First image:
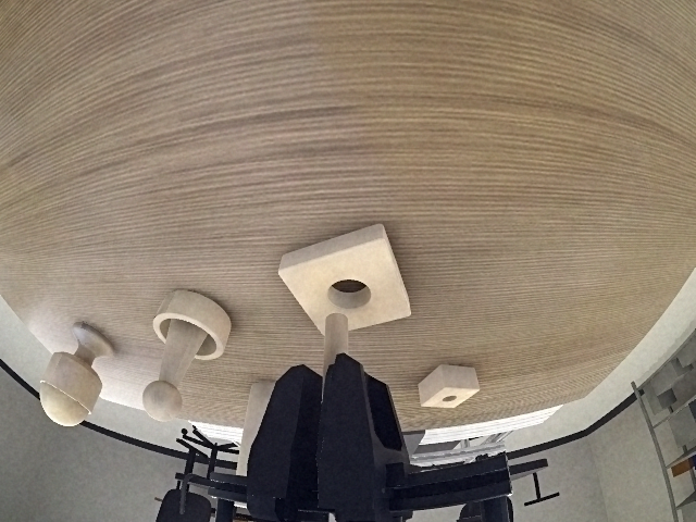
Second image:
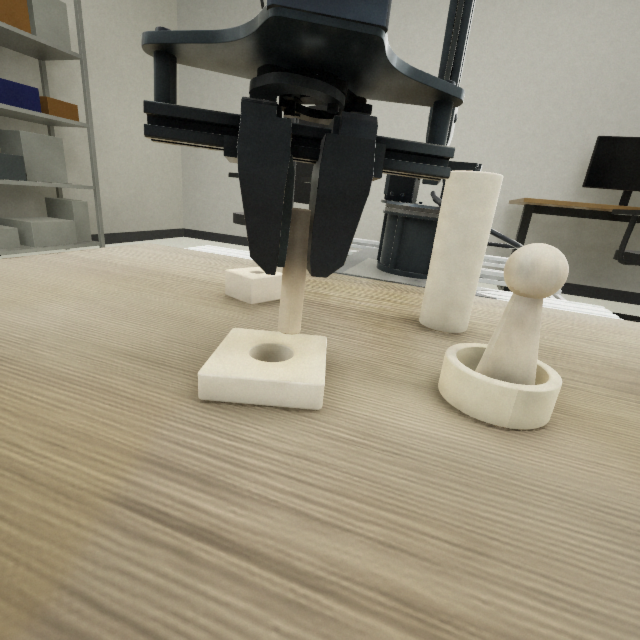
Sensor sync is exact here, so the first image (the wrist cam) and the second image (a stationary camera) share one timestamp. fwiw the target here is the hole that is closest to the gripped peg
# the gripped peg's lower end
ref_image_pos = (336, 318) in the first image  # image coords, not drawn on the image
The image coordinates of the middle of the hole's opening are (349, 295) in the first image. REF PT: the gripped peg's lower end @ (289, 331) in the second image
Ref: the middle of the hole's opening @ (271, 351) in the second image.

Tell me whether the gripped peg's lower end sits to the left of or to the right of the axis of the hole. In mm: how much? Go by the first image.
left, 4.7 mm

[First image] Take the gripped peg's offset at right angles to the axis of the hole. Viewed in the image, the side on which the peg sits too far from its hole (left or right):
Left

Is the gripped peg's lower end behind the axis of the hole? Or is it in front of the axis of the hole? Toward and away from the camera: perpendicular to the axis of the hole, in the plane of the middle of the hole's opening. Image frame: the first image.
behind

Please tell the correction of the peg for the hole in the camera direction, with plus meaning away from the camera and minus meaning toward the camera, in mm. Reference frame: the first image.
-4.7 mm
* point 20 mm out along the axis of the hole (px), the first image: (348, 336)
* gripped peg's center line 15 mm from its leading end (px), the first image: (336, 351)
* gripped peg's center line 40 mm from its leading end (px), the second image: (298, 227)
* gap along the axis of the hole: 8.2 mm
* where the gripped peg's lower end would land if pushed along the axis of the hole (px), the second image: (287, 350)
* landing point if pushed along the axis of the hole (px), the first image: (337, 303)
